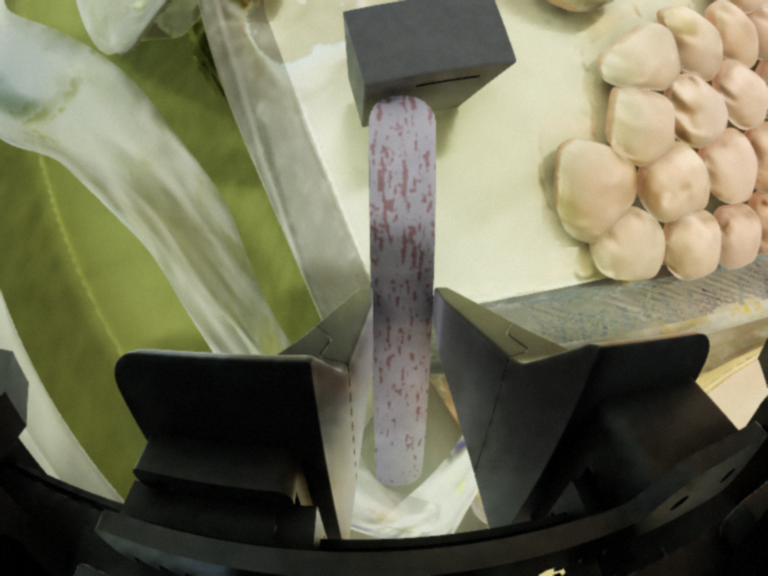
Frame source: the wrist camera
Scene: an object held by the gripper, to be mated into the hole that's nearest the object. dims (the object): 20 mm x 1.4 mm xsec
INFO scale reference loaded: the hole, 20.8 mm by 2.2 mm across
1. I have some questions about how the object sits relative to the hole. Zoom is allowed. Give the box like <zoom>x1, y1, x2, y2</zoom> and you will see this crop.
<zoom>300, 60, 600, 360</zoom>
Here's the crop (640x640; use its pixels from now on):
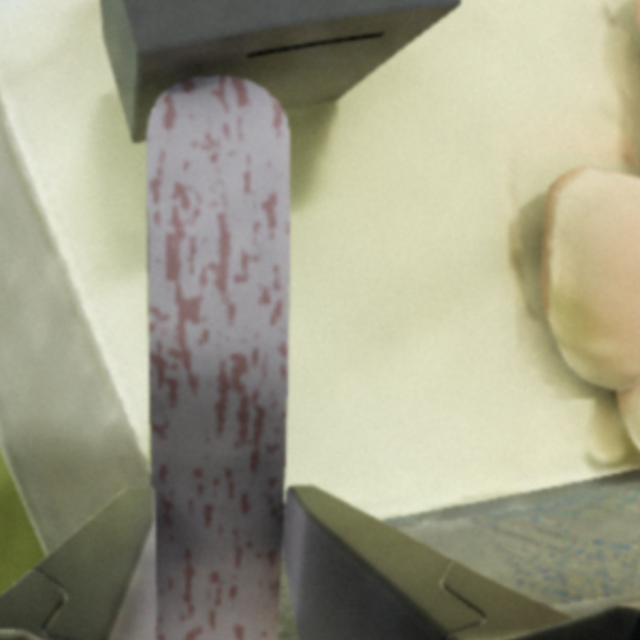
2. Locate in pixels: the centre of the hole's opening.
(316, 43)
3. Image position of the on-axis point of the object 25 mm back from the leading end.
(219, 250)
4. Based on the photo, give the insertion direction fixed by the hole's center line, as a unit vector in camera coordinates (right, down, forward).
[-0.26, -0.93, -0.28]
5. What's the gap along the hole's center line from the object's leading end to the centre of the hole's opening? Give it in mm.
2.2 mm
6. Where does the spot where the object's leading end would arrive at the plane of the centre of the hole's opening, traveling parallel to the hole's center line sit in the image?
(214, 62)
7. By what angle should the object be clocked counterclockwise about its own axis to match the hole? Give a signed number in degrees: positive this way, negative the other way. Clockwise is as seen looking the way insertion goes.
2
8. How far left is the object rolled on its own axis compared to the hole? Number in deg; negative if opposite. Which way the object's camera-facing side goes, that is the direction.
-2
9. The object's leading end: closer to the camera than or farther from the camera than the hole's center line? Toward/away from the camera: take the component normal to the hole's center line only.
closer
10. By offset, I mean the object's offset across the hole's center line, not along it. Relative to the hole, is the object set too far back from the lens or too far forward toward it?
Too far forward toward the lens, 4.0 mm.
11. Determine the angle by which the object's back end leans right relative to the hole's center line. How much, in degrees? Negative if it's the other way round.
-14
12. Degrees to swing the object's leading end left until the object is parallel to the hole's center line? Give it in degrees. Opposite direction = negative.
14
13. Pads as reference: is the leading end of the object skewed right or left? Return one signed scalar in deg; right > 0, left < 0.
-1
